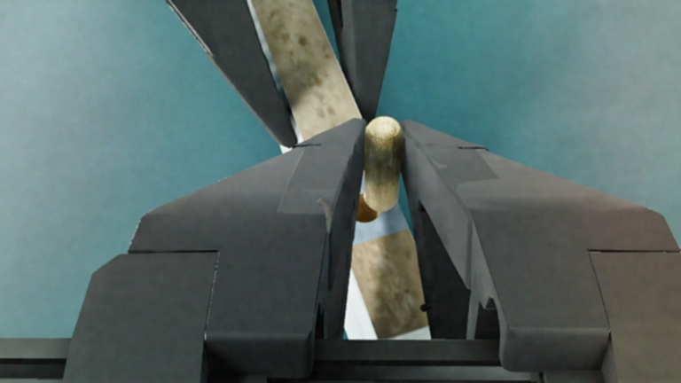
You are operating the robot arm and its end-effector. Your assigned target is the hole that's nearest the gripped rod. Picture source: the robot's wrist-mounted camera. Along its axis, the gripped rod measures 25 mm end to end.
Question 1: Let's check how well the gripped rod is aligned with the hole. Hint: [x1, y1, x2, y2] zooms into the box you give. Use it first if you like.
[300, 110, 460, 270]
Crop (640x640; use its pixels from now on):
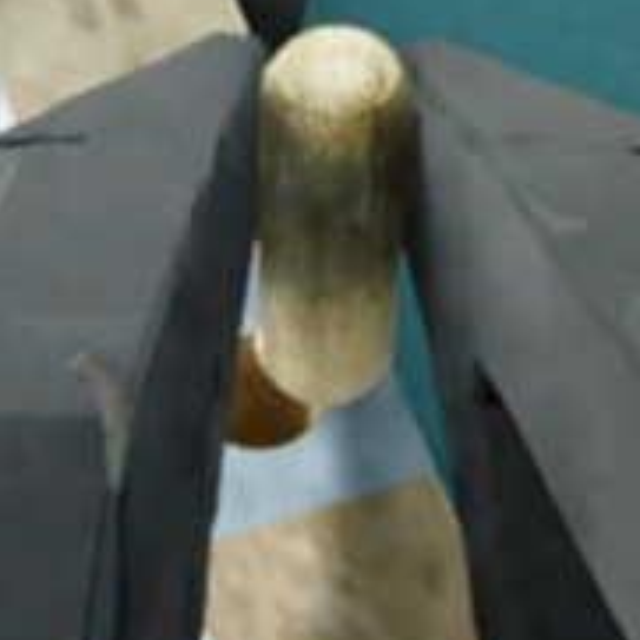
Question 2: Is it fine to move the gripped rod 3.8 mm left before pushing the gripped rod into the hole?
Not yet. Tilt the gripped rod's tail end 8 degrees toward the camera, pivoting on its bottom. Then make that move, and slide it straight in.
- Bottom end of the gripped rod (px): (324, 362)
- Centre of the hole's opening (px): (258, 391)
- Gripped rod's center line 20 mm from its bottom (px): (334, 132)
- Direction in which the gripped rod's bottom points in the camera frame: [0.01, 0.62, 0.78]
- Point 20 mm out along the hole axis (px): (261, 211)
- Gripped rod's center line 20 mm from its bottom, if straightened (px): (334, 174)
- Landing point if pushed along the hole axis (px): (322, 394)
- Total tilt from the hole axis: 8 degrees
